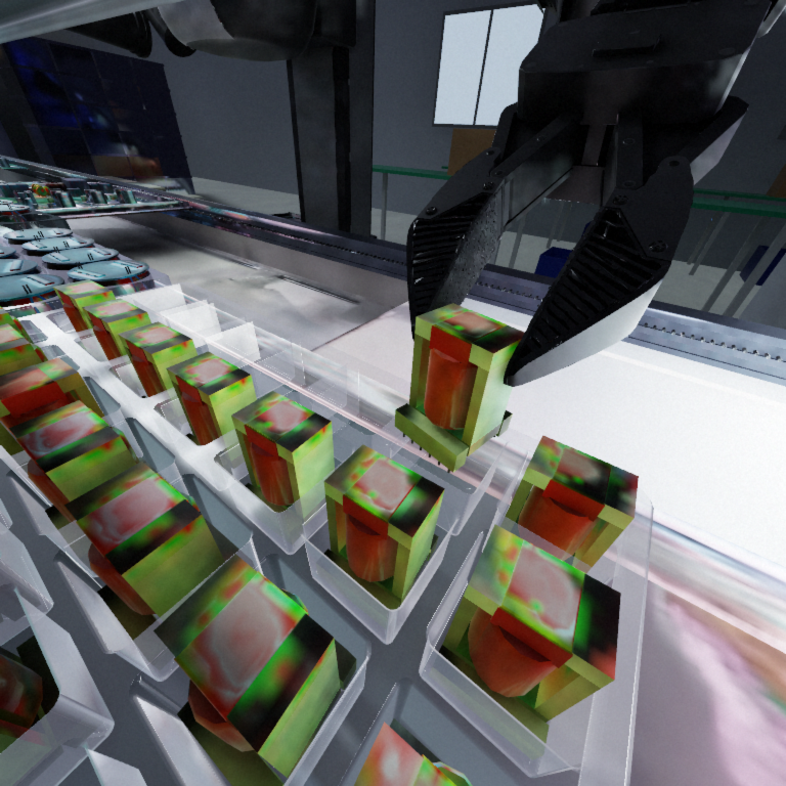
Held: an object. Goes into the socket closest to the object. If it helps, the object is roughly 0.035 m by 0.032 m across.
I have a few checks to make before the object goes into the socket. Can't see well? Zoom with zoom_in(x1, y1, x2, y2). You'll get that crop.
zoom_in(320, 230, 600, 510)
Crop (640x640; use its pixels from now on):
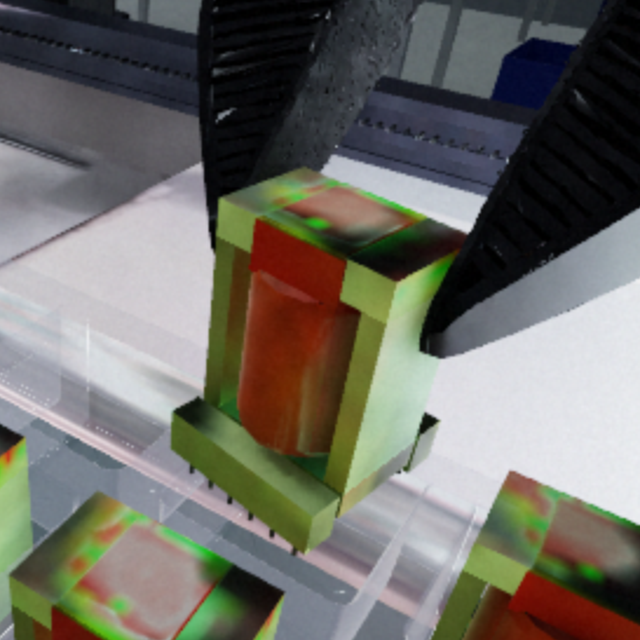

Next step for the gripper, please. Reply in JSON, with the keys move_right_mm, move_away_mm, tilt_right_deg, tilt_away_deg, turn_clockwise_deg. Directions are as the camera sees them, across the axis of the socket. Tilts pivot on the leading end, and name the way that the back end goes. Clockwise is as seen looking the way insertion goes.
{"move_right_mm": 0.9, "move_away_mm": 0.7, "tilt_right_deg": 1, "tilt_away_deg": 1, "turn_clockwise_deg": -12}

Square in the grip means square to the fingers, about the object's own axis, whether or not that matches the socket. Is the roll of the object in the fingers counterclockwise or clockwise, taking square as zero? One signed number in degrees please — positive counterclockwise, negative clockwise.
-12.0

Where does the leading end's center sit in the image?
(295, 472)

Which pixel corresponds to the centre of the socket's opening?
(298, 484)

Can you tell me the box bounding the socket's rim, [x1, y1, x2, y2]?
[149, 392, 437, 611]

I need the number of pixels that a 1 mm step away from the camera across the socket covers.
3.6

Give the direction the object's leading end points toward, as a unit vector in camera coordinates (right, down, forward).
[-0.03, 0.79, 0.61]

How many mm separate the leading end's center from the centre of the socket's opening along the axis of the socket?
3 mm

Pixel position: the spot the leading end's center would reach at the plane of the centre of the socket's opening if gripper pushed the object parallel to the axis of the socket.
(292, 485)
